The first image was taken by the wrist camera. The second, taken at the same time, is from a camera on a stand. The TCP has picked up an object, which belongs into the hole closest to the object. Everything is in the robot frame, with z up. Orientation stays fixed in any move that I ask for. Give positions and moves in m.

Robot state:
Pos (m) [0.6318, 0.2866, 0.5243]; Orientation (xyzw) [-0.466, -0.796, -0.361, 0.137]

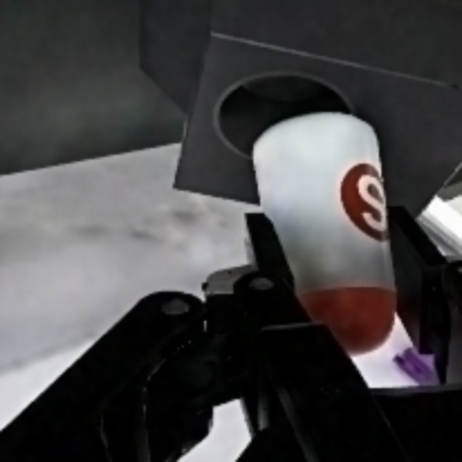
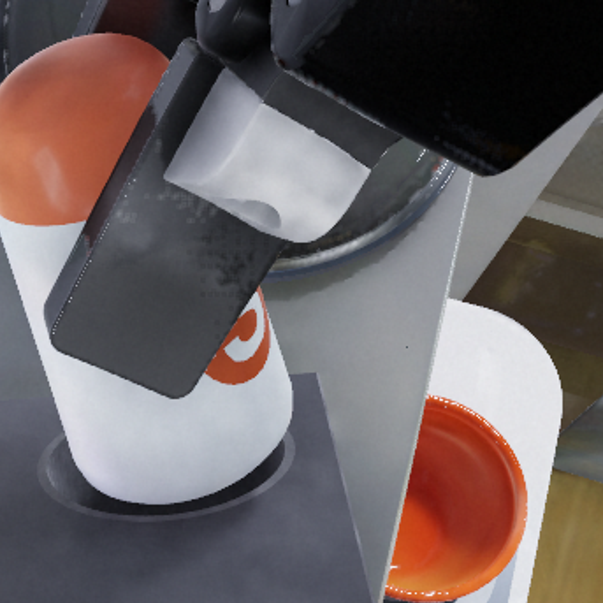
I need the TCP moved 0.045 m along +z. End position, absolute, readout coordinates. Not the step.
[0.6318, 0.2866, 0.5693]
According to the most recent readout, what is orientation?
[-0.466, -0.796, -0.361, 0.137]
